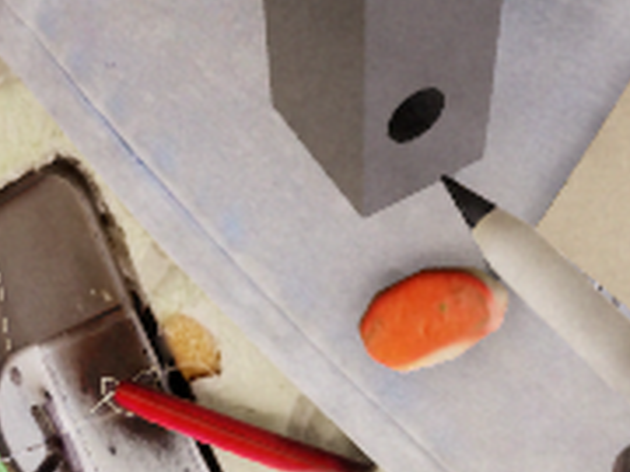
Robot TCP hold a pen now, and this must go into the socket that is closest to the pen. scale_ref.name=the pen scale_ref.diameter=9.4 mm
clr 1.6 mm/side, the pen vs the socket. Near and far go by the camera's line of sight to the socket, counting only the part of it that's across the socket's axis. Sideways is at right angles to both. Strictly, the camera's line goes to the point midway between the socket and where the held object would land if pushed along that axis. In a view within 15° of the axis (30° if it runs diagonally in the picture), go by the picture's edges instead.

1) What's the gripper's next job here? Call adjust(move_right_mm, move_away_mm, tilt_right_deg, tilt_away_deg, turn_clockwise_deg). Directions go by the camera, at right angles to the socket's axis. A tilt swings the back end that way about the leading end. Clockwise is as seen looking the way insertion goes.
adjust(3.9, 0.3, -2, -9, 0)
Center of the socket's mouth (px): (416, 115)
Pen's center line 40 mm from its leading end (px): (603, 336)
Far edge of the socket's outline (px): (428, 129)
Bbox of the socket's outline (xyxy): [387, 87, 444, 142]
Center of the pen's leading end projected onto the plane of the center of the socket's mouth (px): (399, 129)
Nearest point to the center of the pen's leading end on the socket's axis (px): (458, 160)
